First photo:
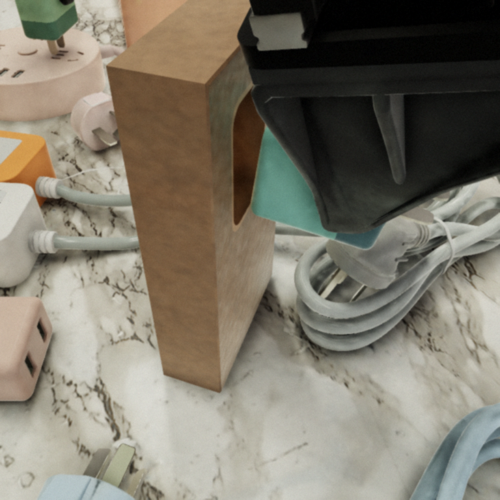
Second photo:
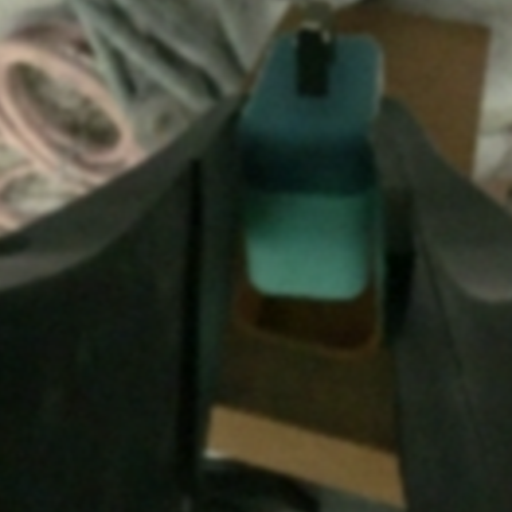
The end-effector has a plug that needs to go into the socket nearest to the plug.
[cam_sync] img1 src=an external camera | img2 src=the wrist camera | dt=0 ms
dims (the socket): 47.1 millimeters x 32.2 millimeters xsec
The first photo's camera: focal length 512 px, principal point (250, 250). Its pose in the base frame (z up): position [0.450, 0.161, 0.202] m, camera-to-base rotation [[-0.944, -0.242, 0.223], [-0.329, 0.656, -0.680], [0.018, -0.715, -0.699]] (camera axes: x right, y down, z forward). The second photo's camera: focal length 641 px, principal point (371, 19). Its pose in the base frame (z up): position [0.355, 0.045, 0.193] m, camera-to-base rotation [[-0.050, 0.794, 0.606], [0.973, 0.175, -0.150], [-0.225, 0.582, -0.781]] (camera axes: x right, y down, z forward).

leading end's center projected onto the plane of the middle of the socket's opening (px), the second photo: (318, 241)
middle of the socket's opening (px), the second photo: (327, 247)
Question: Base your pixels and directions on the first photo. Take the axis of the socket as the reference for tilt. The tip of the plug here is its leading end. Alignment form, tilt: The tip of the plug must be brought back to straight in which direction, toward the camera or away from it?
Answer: The tip must be brought back 7° away from the camera.
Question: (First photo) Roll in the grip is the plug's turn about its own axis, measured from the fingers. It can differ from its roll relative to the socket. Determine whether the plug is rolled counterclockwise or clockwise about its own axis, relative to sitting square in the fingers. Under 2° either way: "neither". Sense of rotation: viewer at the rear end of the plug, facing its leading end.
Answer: clockwise
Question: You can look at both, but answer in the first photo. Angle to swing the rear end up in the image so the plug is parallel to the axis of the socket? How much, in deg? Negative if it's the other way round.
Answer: +5
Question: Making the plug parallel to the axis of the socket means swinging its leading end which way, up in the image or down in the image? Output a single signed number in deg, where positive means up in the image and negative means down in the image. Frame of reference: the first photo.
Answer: -5
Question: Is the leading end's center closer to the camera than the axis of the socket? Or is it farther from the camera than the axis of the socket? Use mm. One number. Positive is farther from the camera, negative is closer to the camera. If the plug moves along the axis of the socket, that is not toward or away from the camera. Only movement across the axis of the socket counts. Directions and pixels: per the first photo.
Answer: +2.7
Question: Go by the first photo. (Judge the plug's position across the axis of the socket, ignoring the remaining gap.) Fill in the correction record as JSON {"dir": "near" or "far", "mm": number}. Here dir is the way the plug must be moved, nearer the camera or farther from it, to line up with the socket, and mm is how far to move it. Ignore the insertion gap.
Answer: {"dir": "near", "mm": 2.7}
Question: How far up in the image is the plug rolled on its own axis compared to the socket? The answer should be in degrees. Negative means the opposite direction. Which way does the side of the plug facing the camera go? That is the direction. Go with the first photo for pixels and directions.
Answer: -9
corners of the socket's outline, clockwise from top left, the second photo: (294, 162), (407, 186), (368, 357), (228, 321)
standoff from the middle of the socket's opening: 4.4 mm
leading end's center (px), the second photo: (318, 231)
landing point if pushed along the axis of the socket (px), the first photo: (252, 151)
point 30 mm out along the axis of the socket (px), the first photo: (336, 170)
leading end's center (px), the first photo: (264, 153)
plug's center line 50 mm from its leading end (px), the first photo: (406, 197)
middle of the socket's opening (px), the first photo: (249, 152)
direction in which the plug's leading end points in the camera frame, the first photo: [-0.95, -0.31, 0.08]
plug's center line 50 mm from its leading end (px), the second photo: (316, 60)
